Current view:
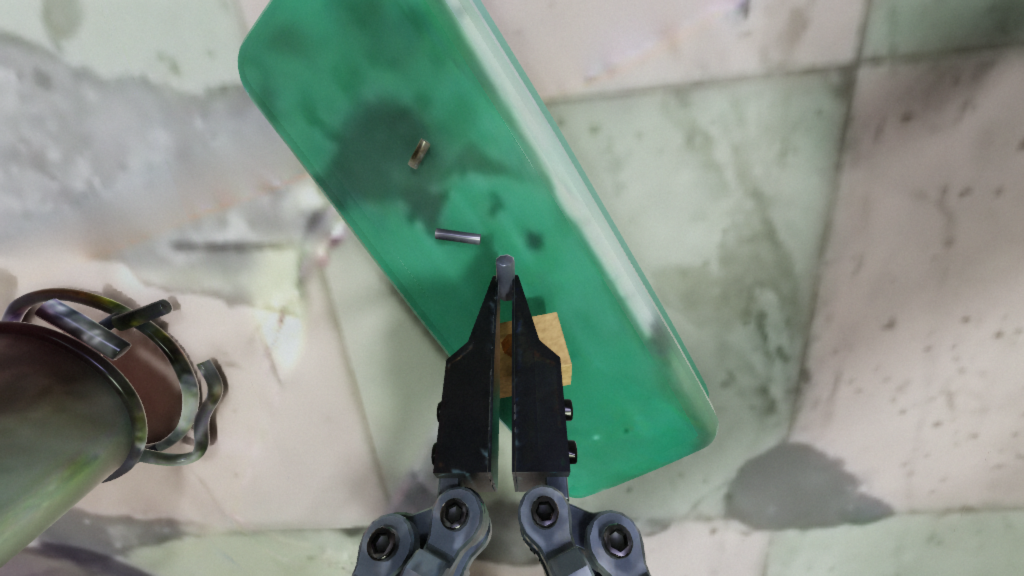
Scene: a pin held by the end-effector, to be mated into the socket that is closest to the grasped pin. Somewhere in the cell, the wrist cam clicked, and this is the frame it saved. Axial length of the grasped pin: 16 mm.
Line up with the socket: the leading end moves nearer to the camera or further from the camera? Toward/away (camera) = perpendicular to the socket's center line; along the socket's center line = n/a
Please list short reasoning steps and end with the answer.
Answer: Leading end at x=506, y=295, socket at x=515, y=344
Gap along the axis ≈ 28.8 mm
Pushed straight in, it lands at x=514, y=338
Its miss has a component of 6.1 px further from the camera
Scale that way ≈ 2.29 px/mm
Offset = 6.1 / 2.29 = 2.7 mm
=> nearer
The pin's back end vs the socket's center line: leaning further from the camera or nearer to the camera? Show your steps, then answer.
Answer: Leading end at x=506, y=295
10 mm back along its center line: x=505, y=273
If it were straight, that would be at x=503, y=276
The difference has a component of 2.3 px further from the camera
At about 2.51 px/mm, that's 2.3 / 2.51 = 0.9 mm
Its back end leans asin(0.9 / 10) = 5° that way, so its leading end points nearer to the camera
=> further
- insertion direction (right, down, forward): [0.10, 0.60, 0.79]
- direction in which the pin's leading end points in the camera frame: [0.02, 0.68, 0.73]
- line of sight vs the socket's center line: 29°
